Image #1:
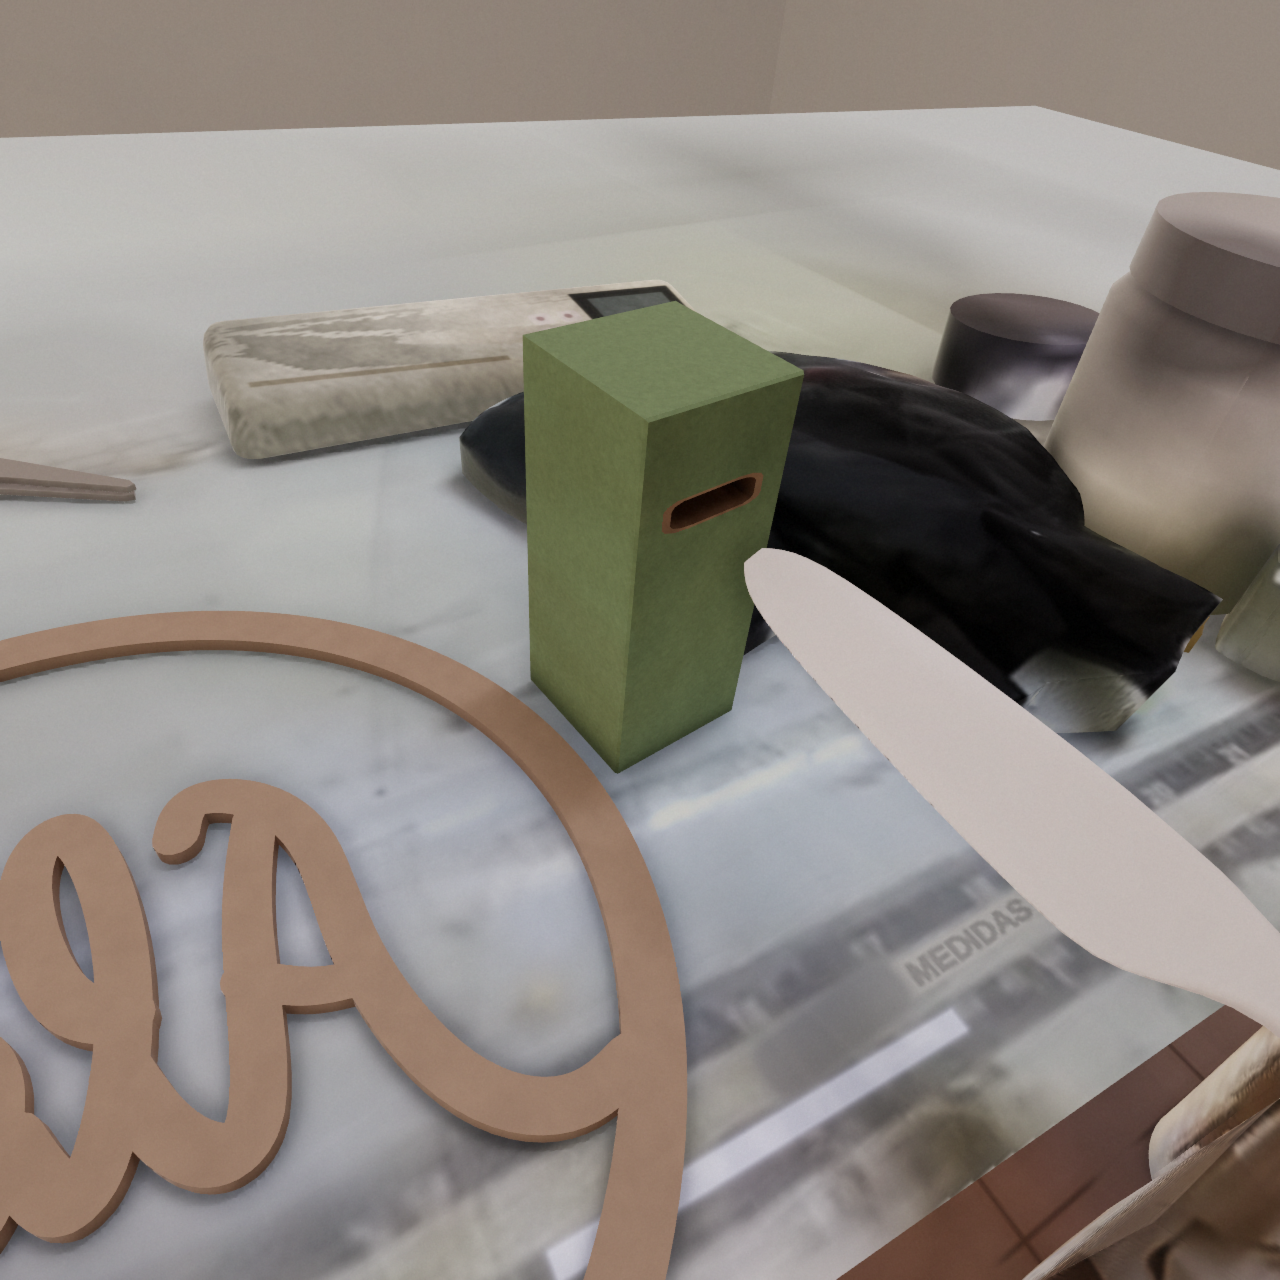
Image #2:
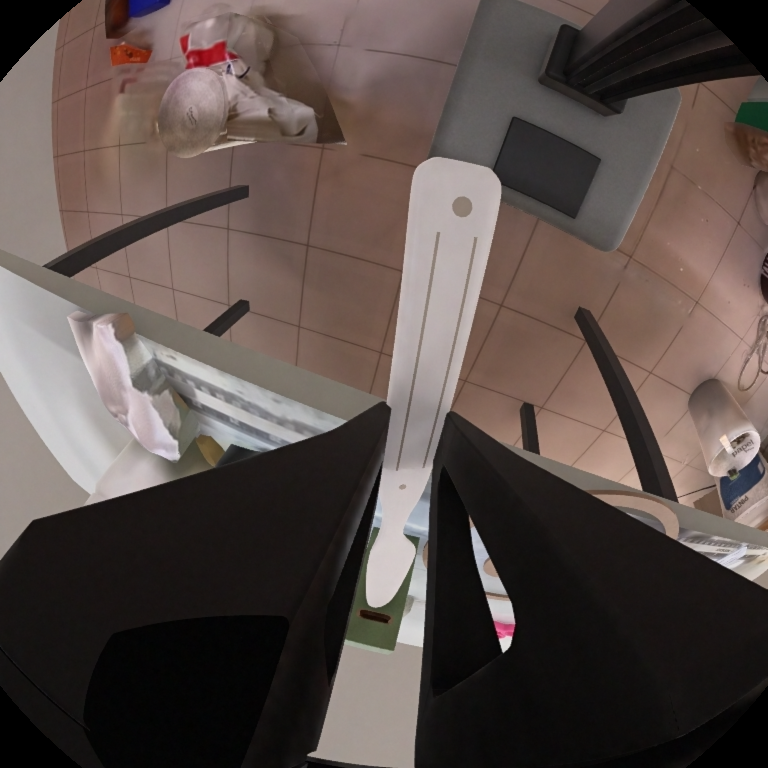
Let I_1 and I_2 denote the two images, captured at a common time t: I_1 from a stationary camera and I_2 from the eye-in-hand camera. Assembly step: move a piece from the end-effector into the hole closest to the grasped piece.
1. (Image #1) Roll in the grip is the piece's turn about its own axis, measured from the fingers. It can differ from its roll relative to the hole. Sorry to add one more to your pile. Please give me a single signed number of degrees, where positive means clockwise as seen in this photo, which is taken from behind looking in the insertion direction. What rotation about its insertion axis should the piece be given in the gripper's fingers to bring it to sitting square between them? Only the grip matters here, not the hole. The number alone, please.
19
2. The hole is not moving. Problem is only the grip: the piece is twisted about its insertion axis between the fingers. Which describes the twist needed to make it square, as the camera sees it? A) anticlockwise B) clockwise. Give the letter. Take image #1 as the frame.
B
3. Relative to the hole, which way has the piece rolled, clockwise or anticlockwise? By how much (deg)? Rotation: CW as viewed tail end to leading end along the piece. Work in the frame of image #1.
25° anticlockwise
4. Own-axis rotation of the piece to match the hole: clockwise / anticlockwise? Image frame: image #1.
clockwise
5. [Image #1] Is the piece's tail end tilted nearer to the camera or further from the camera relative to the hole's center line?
further
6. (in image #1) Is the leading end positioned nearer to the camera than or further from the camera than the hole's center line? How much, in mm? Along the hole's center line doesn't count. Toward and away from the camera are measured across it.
2.9 mm further
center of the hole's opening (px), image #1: (714, 502)
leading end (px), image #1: (753, 556)
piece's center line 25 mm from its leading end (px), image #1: (872, 661)
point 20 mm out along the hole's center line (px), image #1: (804, 568)
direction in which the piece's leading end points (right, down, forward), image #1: [-0.61, -0.64, 0.47]
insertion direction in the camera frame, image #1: [-0.61, -0.57, 0.55]
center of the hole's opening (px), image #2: (374, 616)
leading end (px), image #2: (377, 606)
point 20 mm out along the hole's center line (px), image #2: (377, 610)
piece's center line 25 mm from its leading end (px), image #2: (382, 591)
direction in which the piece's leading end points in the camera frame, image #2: [-0.10, 0.83, 0.55]
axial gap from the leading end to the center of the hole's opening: 10.1 mm
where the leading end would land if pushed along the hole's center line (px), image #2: (376, 609)
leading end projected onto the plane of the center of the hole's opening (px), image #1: (711, 524)
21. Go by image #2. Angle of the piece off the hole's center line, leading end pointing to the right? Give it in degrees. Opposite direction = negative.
-1
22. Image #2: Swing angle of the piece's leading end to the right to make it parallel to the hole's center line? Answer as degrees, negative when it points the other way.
1
